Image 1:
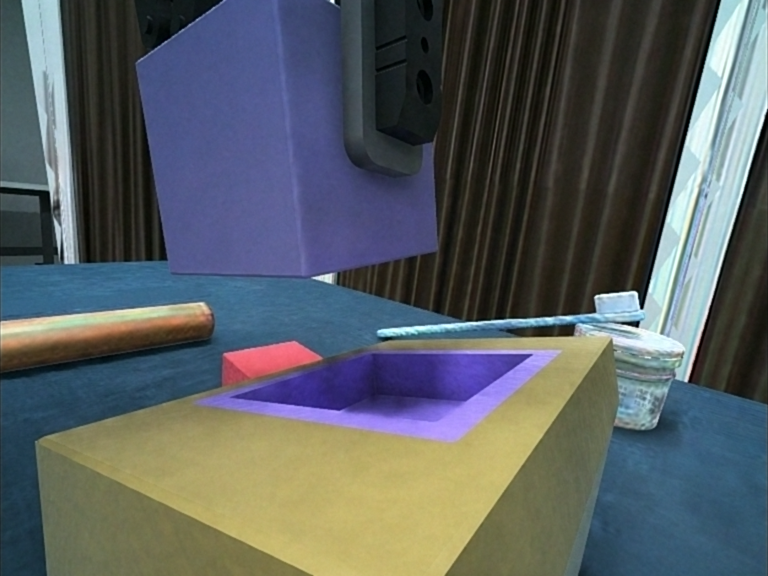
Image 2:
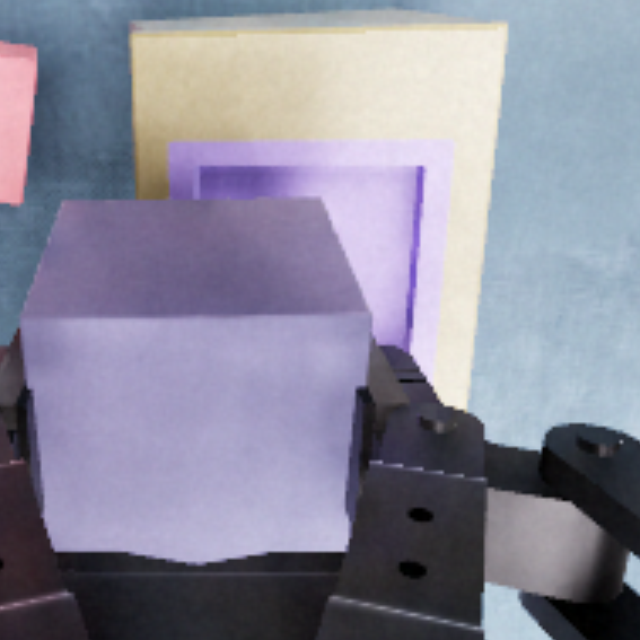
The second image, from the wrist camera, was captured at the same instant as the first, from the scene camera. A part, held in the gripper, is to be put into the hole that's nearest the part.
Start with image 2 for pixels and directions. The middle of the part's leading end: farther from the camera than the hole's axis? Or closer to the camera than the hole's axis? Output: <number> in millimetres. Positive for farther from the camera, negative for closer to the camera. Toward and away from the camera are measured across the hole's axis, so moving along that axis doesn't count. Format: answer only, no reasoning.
+3.5
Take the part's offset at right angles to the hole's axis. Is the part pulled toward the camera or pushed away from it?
pushed
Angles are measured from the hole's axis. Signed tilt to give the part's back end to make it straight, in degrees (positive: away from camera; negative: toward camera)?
-6°
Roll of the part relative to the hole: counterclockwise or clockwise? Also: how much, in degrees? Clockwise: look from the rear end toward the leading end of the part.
clockwise, 1 degree
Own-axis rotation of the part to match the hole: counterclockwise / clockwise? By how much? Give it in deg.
counterclockwise, 1 degree
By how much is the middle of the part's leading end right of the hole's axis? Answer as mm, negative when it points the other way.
-22.2
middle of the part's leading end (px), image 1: [310, 262]
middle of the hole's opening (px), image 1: [390, 374]
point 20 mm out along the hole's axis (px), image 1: [381, 288]
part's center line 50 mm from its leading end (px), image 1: [289, 60]
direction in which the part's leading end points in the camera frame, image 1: [0.07, 0.98, 0.16]
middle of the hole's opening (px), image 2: [303, 275]
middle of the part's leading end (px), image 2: [191, 314]
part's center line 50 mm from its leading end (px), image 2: [195, 461]
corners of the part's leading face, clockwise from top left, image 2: [61, 199], [322, 196], [307, 416], [78, 416]
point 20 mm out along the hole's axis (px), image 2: [302, 303]
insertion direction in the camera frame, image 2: [0.17, -0.35, 0.92]
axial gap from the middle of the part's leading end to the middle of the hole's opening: 29.0 mm
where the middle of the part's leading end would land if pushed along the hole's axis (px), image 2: [206, 273]
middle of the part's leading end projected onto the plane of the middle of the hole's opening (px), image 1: [322, 371]
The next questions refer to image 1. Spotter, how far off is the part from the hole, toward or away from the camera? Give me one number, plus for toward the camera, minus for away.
-15.0 mm
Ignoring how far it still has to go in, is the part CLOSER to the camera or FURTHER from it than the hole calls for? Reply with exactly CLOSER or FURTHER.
FURTHER
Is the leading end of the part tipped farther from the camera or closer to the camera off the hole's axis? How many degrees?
farther, 10 degrees
